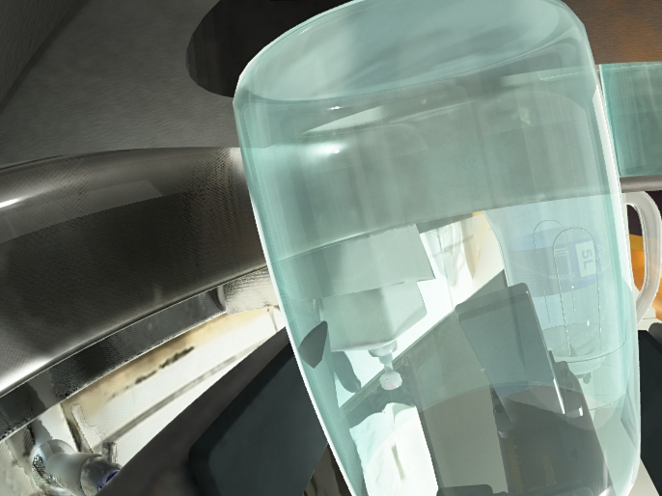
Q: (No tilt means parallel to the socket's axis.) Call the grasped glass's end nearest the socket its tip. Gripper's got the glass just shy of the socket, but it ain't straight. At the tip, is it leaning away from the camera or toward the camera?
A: Toward
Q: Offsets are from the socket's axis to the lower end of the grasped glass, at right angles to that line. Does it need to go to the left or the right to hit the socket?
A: left
